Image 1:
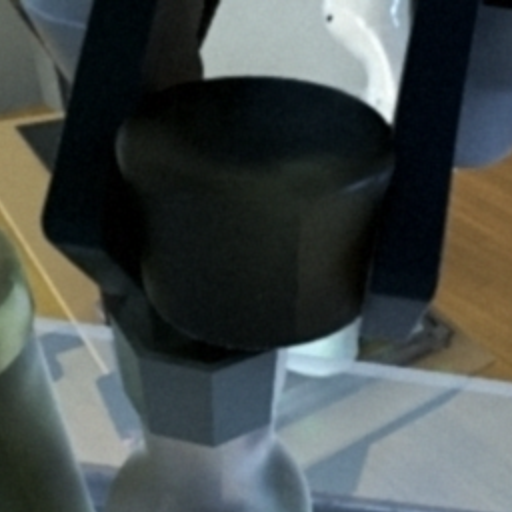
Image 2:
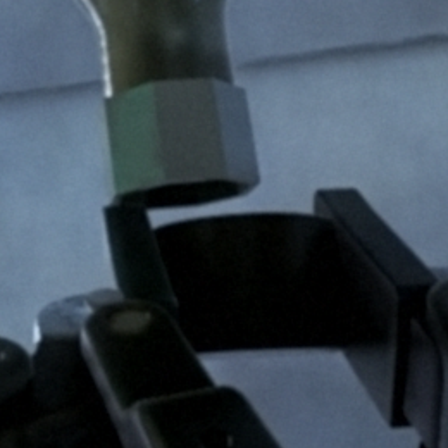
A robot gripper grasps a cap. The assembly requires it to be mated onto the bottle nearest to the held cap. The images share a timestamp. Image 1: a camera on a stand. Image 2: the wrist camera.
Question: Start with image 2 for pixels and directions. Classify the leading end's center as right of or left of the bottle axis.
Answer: Right
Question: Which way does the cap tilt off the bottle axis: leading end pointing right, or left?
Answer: Right
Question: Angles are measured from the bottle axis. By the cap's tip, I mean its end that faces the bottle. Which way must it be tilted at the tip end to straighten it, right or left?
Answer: left
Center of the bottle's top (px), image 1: (204, 306)
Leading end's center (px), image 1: (263, 274)
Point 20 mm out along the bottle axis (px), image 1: (200, 172)
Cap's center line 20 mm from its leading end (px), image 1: (262, 122)
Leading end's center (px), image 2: (238, 228)
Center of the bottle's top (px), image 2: (183, 195)
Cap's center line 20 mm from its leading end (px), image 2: (251, 355)
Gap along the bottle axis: 6 mm
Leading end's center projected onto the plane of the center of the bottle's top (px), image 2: (231, 189)
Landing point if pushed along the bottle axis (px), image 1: (260, 310)
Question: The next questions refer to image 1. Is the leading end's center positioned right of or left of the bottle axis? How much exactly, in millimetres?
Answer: Right, 8 mm
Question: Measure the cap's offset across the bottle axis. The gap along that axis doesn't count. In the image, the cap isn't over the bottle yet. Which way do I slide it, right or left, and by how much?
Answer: Left, 8 mm
